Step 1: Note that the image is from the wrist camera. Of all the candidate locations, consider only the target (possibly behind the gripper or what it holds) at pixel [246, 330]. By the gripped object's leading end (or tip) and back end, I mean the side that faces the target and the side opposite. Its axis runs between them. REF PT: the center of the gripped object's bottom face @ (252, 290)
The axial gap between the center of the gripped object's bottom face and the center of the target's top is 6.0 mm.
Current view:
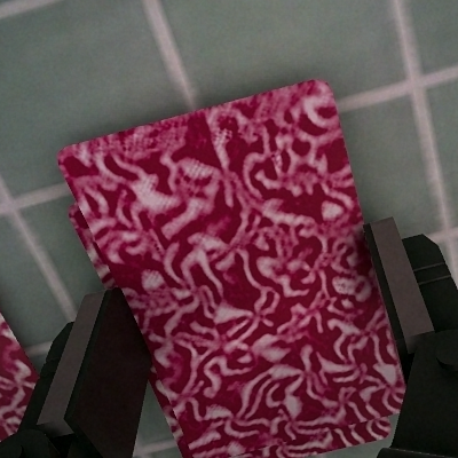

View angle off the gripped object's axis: 30°
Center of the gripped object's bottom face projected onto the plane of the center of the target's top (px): (253, 278)
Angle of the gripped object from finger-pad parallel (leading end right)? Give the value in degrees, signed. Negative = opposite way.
-1
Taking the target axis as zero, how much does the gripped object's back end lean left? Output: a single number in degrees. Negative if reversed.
-1
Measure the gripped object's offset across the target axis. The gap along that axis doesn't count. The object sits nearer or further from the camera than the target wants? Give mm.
Nearer, 15.0 mm.
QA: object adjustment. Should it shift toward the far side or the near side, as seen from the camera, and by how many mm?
Far side, 15.0 mm
